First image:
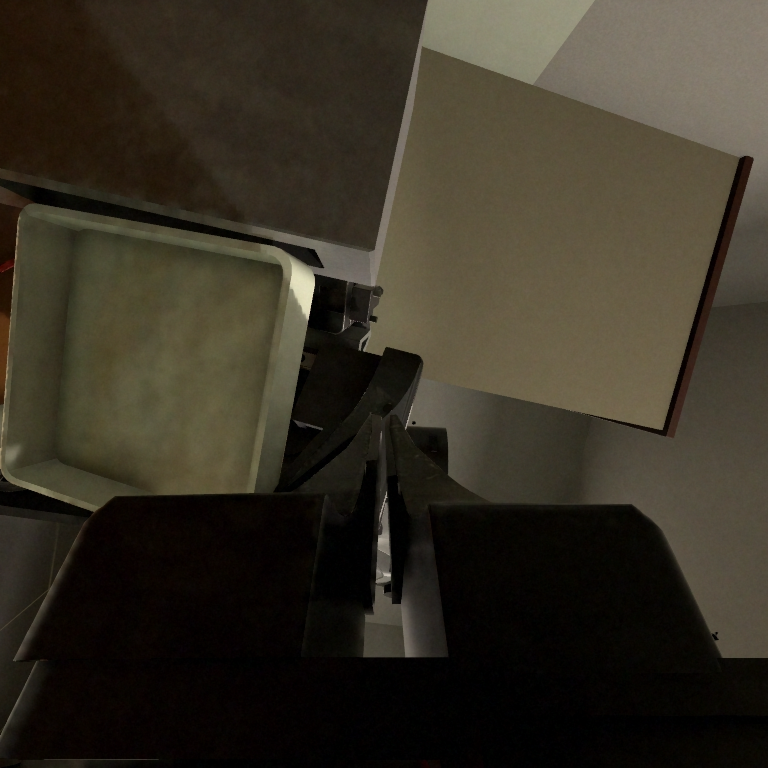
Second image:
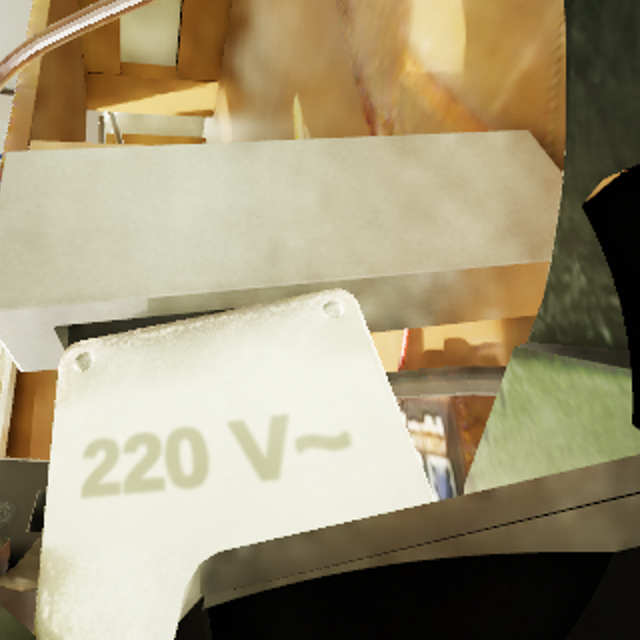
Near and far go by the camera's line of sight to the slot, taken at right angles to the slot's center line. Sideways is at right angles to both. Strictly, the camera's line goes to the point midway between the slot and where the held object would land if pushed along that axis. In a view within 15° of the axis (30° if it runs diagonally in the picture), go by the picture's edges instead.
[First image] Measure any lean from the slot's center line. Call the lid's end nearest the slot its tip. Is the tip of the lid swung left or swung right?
It's swung left.

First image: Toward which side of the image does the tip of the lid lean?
Left

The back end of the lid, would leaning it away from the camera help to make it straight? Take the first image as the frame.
No

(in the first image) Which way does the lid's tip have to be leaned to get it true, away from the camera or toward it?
Away

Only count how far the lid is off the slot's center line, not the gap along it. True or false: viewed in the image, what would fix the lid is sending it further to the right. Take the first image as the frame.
False

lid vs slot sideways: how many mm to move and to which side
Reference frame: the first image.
1 mm, left

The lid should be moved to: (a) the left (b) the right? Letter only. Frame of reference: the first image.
a
